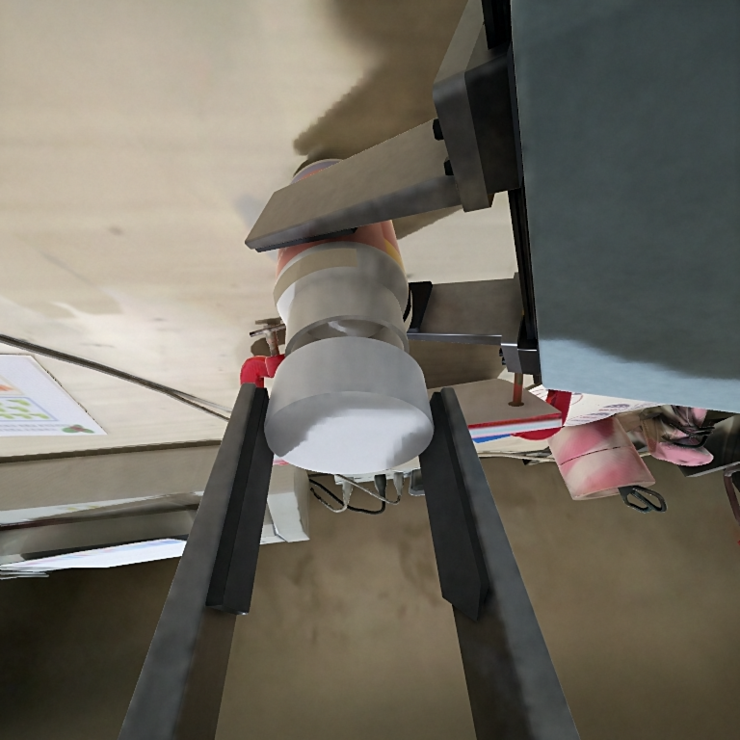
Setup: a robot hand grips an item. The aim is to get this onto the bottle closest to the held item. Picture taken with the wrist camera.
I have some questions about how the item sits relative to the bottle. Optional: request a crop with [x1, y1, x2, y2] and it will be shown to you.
[240, 280, 450, 490]
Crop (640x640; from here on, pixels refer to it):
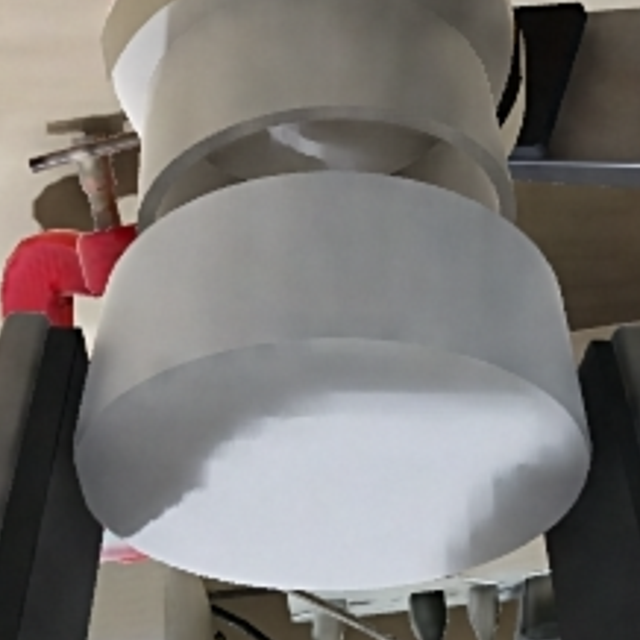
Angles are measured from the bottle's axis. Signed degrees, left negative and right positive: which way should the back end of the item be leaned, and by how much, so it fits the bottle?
+4.4°
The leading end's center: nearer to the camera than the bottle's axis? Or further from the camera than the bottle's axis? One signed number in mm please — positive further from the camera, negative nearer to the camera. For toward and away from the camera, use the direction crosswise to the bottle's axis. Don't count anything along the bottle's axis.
0.4
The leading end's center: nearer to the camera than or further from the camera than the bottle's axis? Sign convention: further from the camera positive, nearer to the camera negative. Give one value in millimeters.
0.4
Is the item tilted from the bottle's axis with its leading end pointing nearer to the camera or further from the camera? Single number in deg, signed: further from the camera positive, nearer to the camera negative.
7.0
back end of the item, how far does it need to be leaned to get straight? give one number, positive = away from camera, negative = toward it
+7.0°
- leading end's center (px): (336, 338)
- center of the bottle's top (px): (330, 239)
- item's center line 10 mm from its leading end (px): (335, 411)
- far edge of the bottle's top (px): (339, 334)
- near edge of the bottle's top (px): (318, 105)
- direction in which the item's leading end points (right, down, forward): [-0.04, -0.75, 0.66]
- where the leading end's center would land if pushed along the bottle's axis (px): (326, 241)
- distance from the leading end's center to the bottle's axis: 0.7 mm
